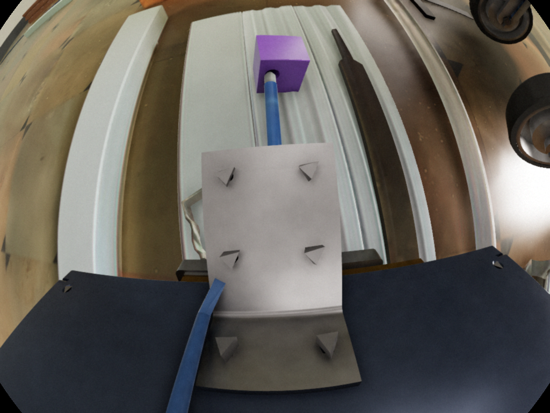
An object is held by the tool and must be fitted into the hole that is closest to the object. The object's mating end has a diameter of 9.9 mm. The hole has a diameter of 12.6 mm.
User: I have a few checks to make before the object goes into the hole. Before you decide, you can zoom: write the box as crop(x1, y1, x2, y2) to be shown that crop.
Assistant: crop(220, 20, 320, 120)
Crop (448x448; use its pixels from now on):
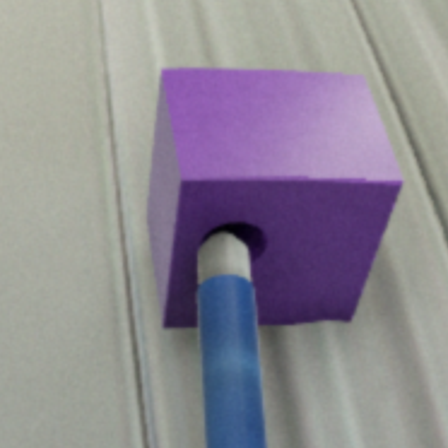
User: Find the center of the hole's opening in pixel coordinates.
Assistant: (233, 245)
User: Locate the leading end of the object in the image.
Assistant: (222, 241)
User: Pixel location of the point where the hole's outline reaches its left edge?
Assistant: (198, 252)
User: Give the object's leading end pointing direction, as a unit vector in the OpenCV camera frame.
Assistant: [-0.06, -0.99, 0.11]
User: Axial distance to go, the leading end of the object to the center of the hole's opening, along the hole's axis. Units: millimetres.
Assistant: 3 mm
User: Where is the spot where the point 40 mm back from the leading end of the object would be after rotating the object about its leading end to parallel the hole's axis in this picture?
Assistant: (256, 415)
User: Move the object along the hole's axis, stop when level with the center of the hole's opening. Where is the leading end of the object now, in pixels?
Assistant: (220, 231)
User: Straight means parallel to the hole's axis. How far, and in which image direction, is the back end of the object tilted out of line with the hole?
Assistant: 5.3° to the left
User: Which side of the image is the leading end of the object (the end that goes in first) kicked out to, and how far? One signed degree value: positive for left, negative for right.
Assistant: -5.3°
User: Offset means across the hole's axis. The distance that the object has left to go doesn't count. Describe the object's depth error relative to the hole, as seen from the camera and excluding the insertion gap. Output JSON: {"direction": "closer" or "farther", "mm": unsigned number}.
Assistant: {"direction": "closer", "mm": 5}
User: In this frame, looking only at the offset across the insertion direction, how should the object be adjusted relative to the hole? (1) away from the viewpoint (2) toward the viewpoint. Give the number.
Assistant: 1
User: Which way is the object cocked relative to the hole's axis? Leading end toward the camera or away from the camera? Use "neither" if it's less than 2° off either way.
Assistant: toward
